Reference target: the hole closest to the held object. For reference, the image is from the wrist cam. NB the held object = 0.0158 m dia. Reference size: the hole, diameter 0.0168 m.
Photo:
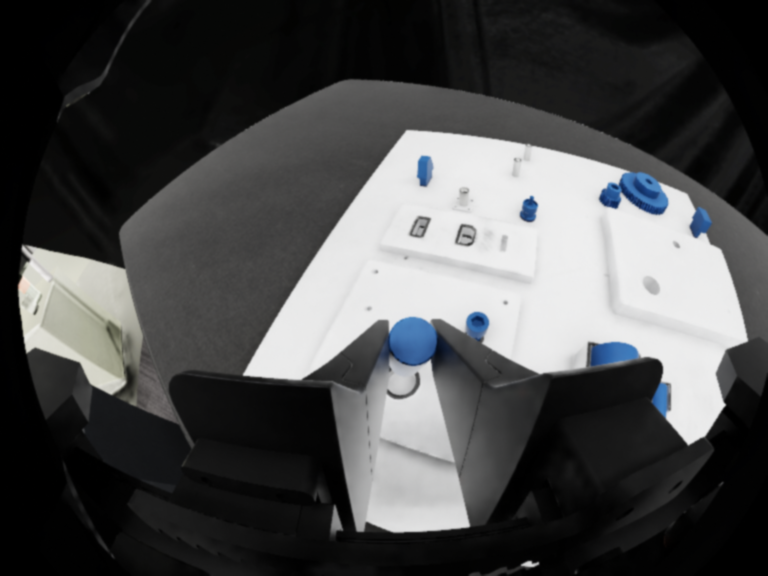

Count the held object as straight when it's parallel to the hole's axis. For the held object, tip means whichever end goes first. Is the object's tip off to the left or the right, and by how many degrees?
The left, 4°
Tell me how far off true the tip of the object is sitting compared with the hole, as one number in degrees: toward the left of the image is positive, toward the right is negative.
4°
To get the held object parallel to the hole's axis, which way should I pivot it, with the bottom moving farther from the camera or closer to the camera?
Closer
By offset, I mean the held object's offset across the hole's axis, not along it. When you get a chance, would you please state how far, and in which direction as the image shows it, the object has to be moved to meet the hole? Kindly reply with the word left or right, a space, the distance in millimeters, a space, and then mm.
left 5.2 mm
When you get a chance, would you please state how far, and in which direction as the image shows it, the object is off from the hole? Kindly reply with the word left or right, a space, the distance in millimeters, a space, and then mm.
right 5.2 mm
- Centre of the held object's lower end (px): [405, 360]
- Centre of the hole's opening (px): [400, 380]
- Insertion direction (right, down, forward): [0.15, 0.58, 0.80]
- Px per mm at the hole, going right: 1.8
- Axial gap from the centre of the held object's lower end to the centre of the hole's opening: 0.0271 m
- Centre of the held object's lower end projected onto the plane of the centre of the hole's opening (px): [409, 377]
